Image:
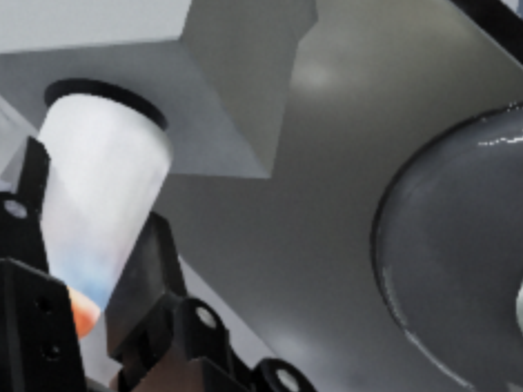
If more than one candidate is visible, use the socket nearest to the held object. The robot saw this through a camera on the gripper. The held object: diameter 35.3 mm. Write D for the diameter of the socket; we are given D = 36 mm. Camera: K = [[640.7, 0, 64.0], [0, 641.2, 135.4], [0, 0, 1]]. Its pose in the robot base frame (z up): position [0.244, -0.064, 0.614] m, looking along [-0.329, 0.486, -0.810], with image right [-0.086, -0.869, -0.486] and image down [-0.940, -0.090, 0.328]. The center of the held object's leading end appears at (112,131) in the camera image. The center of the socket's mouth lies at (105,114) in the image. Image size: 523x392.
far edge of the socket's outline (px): (97,139)
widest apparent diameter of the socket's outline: 131 px
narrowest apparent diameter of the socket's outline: 57 px
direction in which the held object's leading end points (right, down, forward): [0.39, -0.83, 0.40]
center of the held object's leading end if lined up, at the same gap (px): (99,133)
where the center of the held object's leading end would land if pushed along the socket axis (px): (118,113)

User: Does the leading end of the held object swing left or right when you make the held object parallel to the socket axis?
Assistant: left

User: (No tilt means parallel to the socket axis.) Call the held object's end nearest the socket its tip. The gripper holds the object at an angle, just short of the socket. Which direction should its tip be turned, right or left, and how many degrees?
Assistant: Left, 5 degrees

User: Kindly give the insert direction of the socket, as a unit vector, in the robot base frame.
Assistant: [0.66, 0.00, -0.75]

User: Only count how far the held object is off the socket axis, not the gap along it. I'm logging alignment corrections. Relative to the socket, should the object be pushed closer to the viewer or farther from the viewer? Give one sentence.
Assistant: It should be pushed farther from the viewer.

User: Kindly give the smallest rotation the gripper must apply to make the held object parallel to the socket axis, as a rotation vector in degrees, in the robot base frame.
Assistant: [3, -3, 3]
